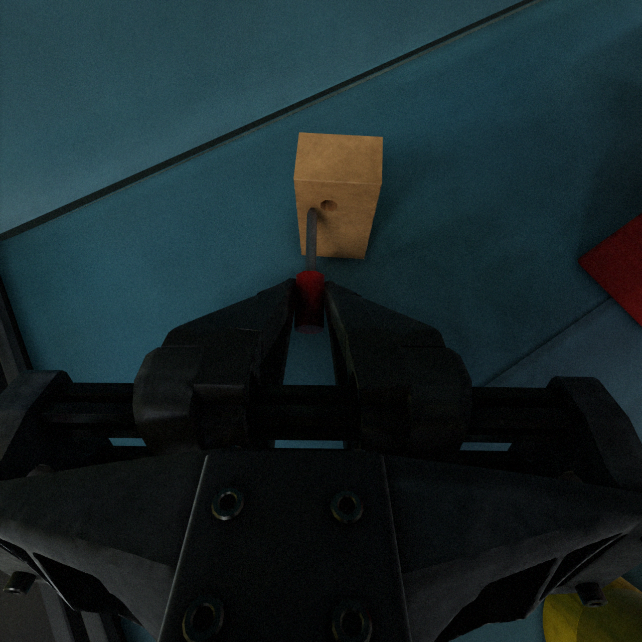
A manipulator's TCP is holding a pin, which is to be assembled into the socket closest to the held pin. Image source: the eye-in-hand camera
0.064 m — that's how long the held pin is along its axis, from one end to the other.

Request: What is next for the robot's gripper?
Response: Swing the pin's rear end 3° left, pivoting on its leading end. Move the pin 8.2 mm right and 2.2 mm to the near side. Then push it straight in.
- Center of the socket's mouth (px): (328, 205)
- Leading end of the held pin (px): (312, 208)
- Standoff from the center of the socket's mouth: 1.0 mm
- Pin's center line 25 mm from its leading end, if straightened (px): (308, 252)
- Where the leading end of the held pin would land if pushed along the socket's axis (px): (312, 206)
